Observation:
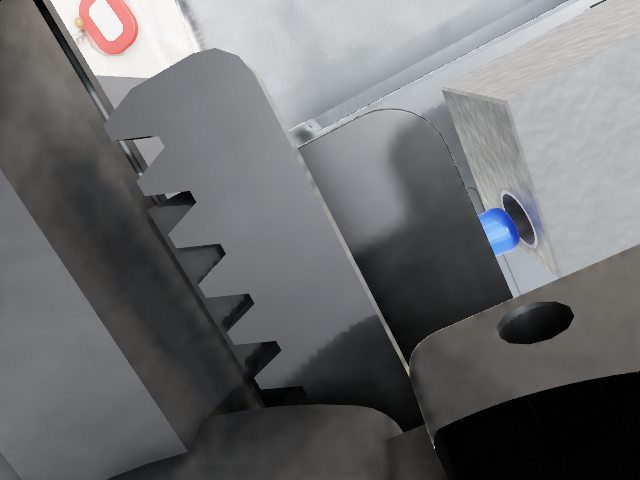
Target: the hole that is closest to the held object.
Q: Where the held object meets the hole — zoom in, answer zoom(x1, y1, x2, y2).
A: zoom(470, 160, 580, 270)
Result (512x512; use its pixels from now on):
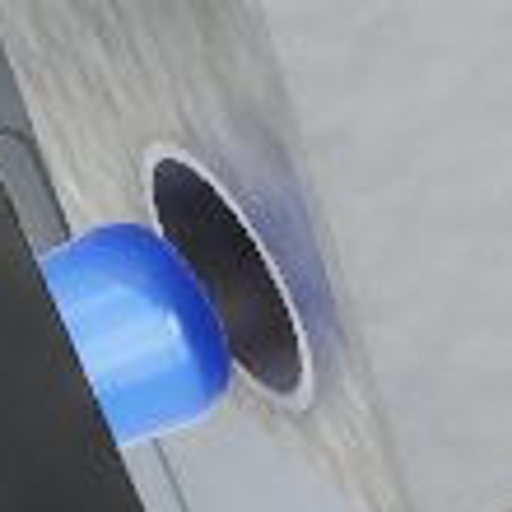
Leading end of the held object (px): (186, 304)
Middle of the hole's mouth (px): (224, 276)
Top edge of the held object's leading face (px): (137, 213)
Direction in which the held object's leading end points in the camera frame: [0.89, -0.44, -0.13]
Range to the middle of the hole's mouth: 12.0 cm
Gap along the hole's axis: 1.5 mm
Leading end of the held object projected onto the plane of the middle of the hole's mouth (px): (212, 291)
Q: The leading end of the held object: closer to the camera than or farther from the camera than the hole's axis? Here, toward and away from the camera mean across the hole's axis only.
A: Farther
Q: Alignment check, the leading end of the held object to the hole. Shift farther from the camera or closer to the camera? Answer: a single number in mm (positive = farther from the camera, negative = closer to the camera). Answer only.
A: -3.2
